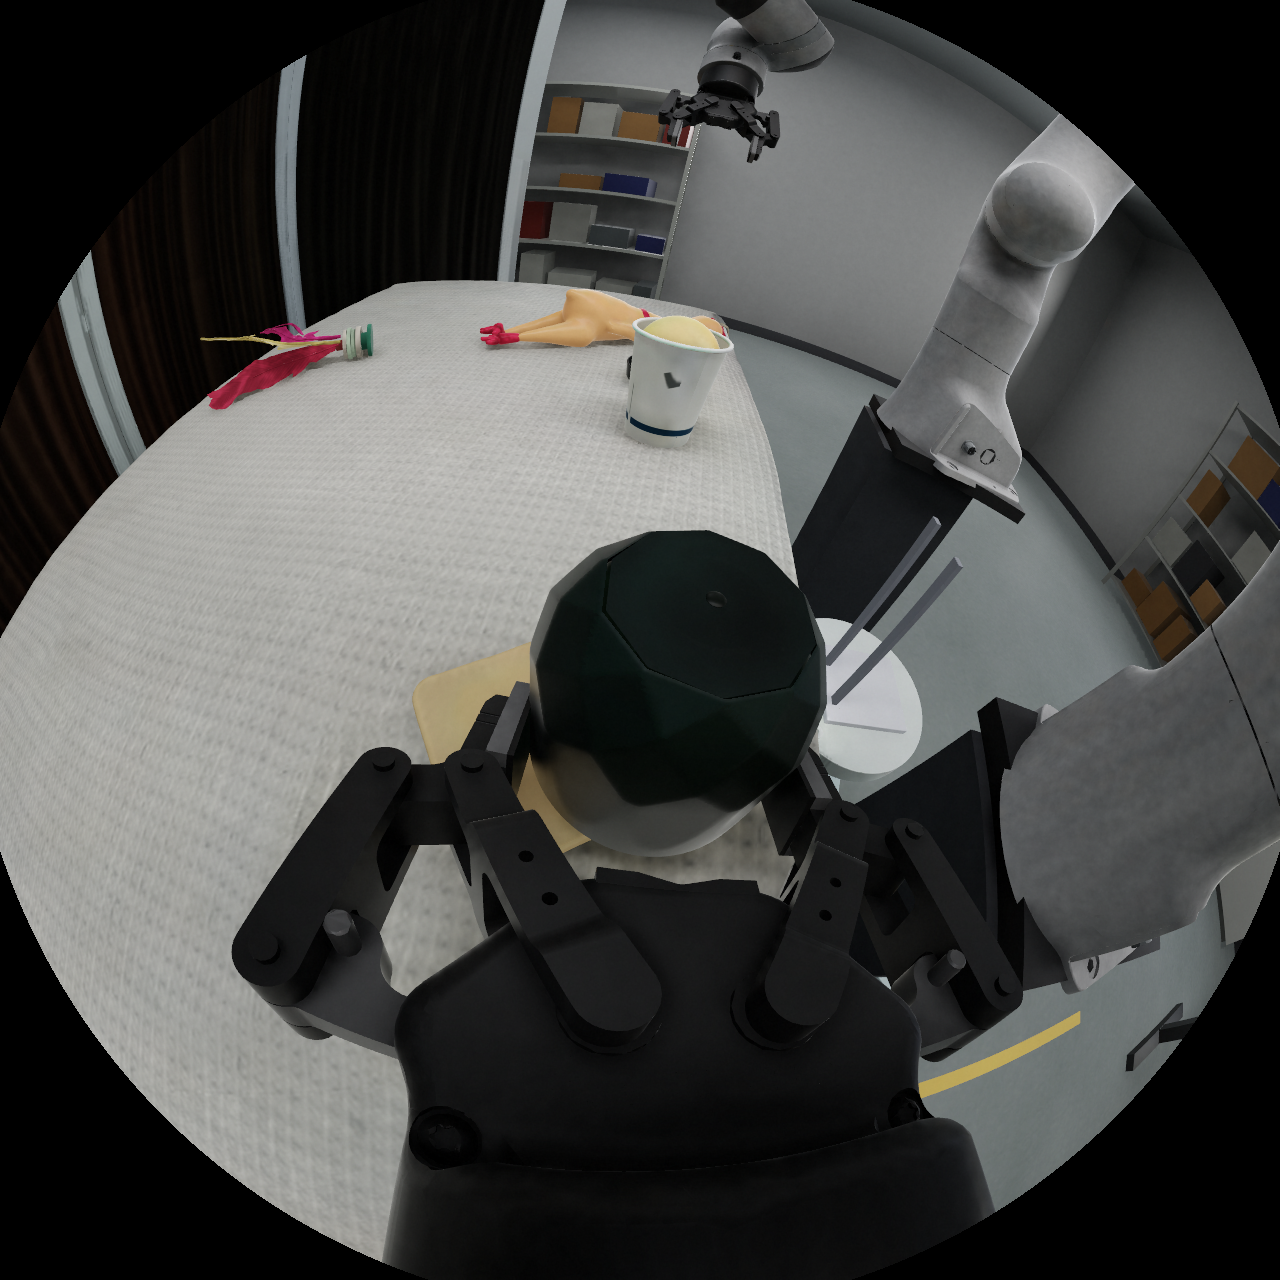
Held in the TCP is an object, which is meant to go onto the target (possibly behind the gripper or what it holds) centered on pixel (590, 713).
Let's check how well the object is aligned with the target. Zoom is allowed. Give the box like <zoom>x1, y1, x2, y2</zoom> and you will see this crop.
<zoom>150, 440, 920, 1210</zoom>
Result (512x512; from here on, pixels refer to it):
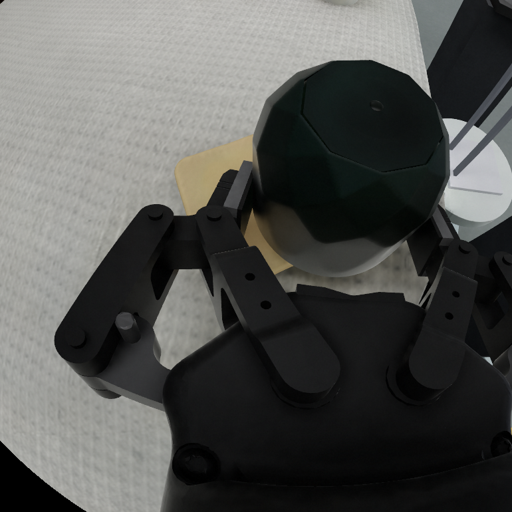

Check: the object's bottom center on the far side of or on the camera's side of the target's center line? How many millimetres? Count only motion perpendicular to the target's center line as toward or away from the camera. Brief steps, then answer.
Bottom at (332, 198), target at (292, 181)
Gap along the axis ≈ 9.8 mm
Pushed straight on, it lands at (328, 206)
Its miss has a component of 12.1 px towards the camera
Scale that way ≈ 1.75 px/mm
Offset = 12.1 / 1.75 = 6.9 mm
Answer: 6.9 mm to the camera's side

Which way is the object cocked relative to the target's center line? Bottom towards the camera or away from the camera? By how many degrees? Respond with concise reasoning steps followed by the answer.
Bottom at (332, 198)
50 mm back along its center line: (361, 136)
If it were straight, that would be at (361, 138)
The difference has a component of 1.3 px away from the camera
At about 2.26 px/mm, that's 1.3 / 2.26 = 0.6 mm
Its rear end leans asin(0.6 / 50) = 1° that way, so its bottom points towards the camera
Answer: 1° towards

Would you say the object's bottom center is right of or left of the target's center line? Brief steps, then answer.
Bottom at (332, 198), target at (292, 181)
Gap along the axis ≈ 9.8 mm
Pushed straight on, it lands at (328, 206)
Its miss has a component of 41.8 px right
Scale that way ≈ 1.96 px/mm
Offset = 41.8 / 1.96 = 21.3 mm
Answer: right

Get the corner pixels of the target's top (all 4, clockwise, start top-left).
(168, 161), (348, 102), (415, 196), (216, 292)

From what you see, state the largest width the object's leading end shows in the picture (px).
157

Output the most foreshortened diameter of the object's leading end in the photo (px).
139

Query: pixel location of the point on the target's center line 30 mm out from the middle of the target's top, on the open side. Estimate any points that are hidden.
(299, 150)

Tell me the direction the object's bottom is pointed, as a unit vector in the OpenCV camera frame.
[-0.18, 0.60, 0.78]

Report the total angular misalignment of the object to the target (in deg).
1

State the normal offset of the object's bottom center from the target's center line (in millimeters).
22.4
